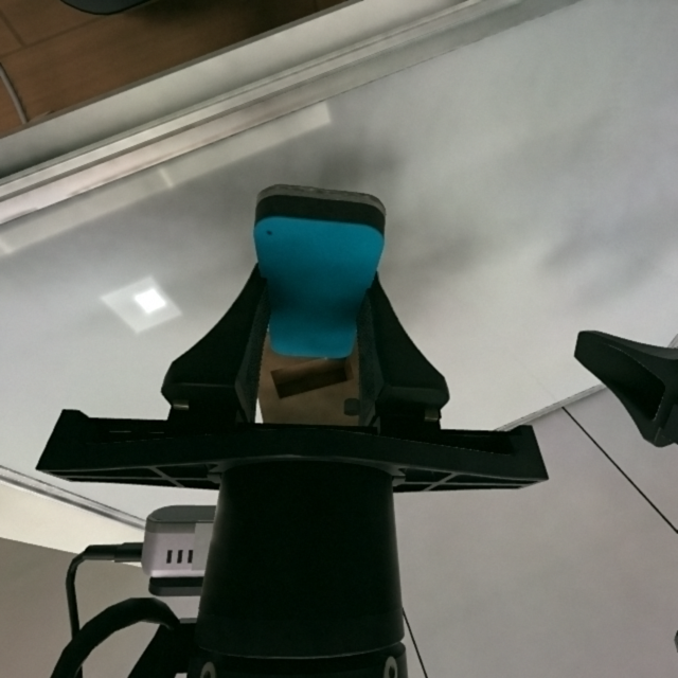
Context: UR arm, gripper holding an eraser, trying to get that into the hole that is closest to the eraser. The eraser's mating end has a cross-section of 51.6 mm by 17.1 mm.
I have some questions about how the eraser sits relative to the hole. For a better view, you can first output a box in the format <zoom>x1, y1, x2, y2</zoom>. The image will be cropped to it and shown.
<zoom>160, 130, 470, 440</zoom>
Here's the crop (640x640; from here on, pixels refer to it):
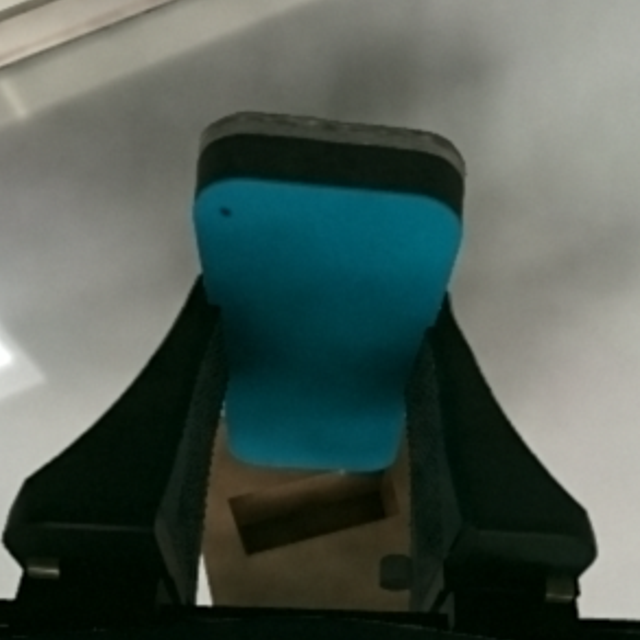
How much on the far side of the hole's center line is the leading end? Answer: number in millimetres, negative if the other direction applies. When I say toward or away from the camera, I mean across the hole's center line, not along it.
12.2
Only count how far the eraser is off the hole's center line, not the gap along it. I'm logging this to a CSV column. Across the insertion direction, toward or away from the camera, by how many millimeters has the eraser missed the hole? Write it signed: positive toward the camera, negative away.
-12.2
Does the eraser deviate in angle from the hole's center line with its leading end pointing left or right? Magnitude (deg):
left, 2 degrees
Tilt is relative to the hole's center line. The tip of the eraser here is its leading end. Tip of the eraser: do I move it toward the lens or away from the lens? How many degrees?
Away from the lens, 2°
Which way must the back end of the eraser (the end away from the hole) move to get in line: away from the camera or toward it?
Toward it
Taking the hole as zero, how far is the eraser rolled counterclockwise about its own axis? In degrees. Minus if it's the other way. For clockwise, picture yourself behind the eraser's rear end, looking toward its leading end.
-18
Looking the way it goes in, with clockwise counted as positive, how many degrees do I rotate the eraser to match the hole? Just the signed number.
-18
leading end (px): (313, 444)
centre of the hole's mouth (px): (316, 505)
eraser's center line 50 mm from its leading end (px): (320, 351)
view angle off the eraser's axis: 28 degrees
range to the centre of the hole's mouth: 23.3 cm
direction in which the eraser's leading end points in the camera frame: [-0.10, 0.48, 0.87]
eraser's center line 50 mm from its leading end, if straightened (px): (314, 356)
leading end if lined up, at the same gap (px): (317, 480)
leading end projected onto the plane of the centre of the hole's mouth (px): (313, 472)
